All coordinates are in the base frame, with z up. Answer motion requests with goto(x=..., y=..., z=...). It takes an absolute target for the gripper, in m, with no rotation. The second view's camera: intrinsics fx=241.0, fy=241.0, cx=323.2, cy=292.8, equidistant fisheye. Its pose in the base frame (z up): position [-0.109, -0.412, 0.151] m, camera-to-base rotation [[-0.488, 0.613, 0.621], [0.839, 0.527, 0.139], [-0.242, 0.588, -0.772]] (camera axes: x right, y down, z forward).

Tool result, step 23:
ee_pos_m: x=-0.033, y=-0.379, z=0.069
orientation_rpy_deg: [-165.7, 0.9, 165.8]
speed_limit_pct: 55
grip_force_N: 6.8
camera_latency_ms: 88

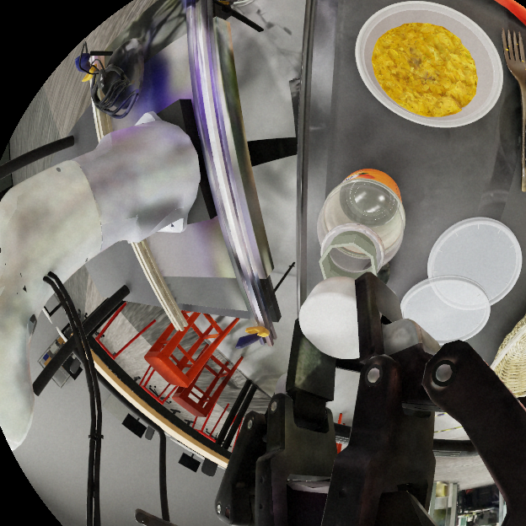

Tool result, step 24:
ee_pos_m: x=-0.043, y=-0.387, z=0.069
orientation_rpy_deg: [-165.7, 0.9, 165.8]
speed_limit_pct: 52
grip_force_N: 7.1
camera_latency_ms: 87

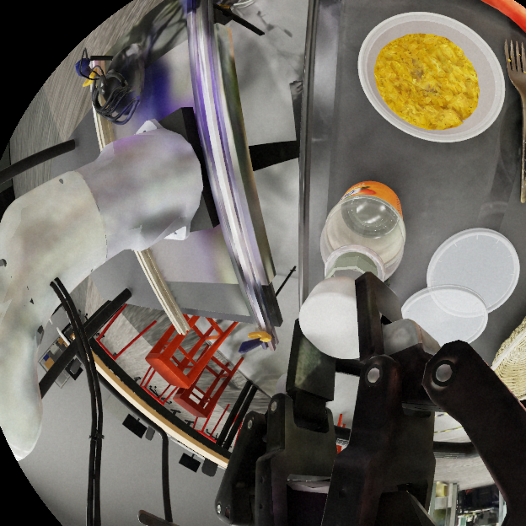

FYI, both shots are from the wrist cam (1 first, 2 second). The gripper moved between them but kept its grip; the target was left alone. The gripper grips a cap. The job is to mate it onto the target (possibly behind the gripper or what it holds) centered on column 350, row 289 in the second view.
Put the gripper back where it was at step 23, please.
goto(x=-0.033, y=-0.379, z=0.069)

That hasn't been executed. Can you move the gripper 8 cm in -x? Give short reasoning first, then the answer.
Now at x=-0.043, y=-0.387, z=0.069
Move by x=-0.080, y=0.000, z=0.000
x: -0.043 - 0.080 = -0.123
y: -0.387 + 0.000 = -0.387
z: 0.069 + 0.000 = 0.069
=> goto(x=-0.123, y=-0.387, z=0.069)
